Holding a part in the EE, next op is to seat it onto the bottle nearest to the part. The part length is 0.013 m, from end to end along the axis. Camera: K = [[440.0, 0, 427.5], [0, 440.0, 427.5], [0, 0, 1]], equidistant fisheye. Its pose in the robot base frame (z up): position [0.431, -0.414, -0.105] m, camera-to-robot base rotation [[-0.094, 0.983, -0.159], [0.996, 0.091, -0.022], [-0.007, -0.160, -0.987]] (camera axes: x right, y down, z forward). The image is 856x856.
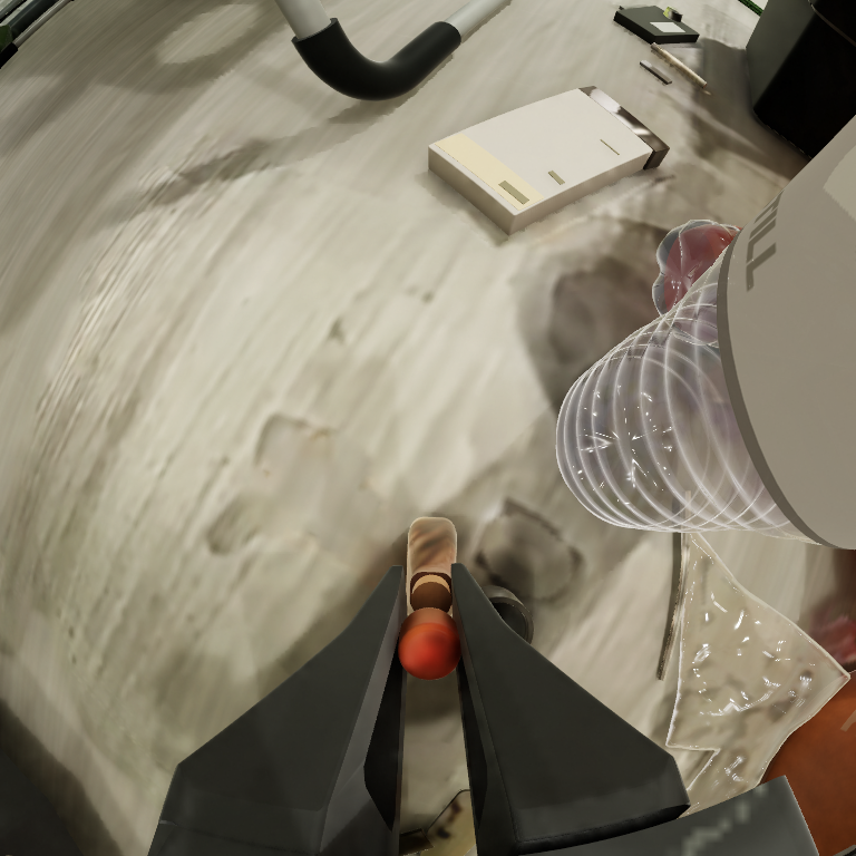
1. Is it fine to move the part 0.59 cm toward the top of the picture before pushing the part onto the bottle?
Yes. It's already straight, so go ahead.

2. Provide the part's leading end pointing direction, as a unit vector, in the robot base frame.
[0.00, -0.01, -1.00]

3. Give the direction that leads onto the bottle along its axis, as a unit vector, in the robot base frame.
[0.00, 0.00, -1.00]

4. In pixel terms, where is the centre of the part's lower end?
(429, 633)

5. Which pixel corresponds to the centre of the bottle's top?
(431, 601)

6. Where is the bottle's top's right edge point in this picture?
(451, 601)

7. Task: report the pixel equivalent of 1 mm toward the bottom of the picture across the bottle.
4.2

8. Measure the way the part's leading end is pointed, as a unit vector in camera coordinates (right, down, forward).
[0.00, 0.16, 0.99]

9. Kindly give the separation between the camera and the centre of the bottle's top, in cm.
10.3 cm

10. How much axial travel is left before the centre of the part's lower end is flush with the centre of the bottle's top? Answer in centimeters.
Unclear from nearly end-on: probably 0.20 to 1.30 cm. A side view would settle it.

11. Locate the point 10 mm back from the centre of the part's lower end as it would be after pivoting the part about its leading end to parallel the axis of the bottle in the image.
(428, 648)

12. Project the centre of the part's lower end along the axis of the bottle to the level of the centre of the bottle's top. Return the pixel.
(429, 625)
